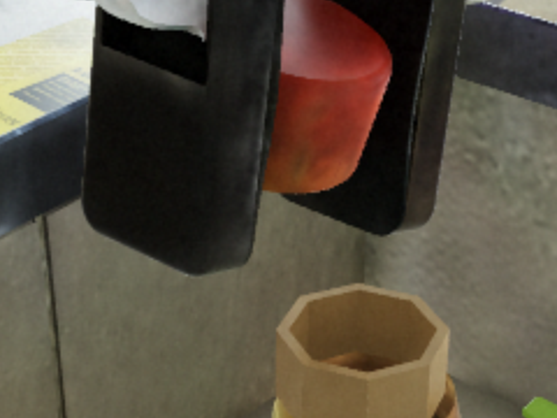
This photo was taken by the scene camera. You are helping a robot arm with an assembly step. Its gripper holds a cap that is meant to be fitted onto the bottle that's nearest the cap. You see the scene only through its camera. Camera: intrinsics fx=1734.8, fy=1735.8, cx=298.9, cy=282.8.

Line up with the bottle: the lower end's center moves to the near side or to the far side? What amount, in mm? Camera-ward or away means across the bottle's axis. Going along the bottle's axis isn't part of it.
Far side, 0.5 mm

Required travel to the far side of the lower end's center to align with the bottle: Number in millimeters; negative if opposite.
0.5

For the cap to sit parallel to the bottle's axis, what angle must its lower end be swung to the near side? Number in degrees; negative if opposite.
0

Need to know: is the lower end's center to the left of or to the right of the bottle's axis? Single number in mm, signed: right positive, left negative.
-12.9

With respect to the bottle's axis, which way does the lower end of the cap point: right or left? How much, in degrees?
Left, 15 degrees

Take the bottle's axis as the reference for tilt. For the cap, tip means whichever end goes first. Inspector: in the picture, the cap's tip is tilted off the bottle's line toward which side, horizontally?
Left

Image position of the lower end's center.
(258, 134)

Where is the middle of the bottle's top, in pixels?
(362, 330)

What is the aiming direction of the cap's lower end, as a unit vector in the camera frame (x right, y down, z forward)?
[-0.28, 0.81, 0.52]

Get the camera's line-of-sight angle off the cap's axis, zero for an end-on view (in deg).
63 degrees

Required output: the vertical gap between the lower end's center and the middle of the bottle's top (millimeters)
26.9 mm

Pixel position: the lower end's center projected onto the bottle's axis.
(371, 134)

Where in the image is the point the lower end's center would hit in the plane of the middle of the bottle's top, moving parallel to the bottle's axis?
(257, 329)
